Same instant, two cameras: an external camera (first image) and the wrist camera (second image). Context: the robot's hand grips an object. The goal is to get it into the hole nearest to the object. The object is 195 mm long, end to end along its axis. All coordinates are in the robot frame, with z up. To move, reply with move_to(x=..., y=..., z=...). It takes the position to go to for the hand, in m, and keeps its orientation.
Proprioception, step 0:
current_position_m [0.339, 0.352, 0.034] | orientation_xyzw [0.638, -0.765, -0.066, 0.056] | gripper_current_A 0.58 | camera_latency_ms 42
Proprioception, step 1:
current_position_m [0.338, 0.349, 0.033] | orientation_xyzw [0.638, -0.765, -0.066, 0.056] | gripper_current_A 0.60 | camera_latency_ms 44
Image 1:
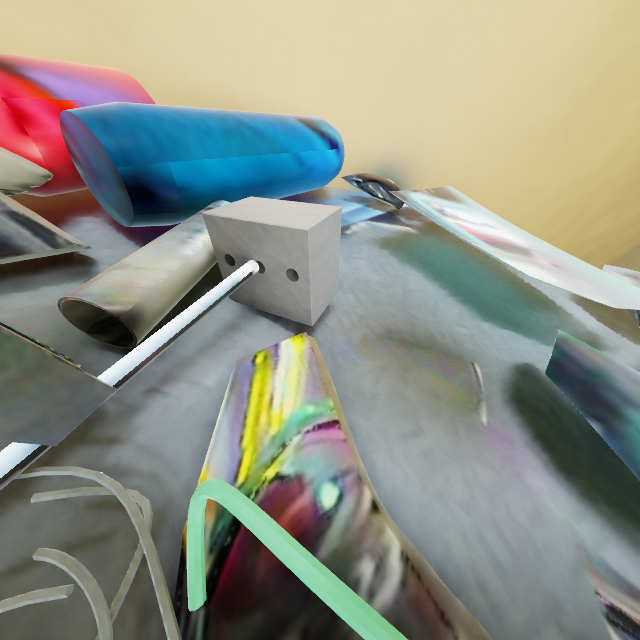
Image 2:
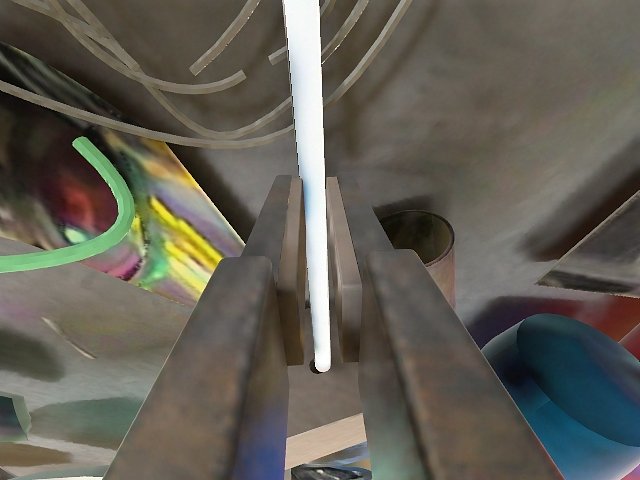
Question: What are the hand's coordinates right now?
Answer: [0.338, 0.349, 0.033]

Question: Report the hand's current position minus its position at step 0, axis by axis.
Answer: [-0.001, -0.003, -0.001]

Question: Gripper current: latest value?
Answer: 0.60 A
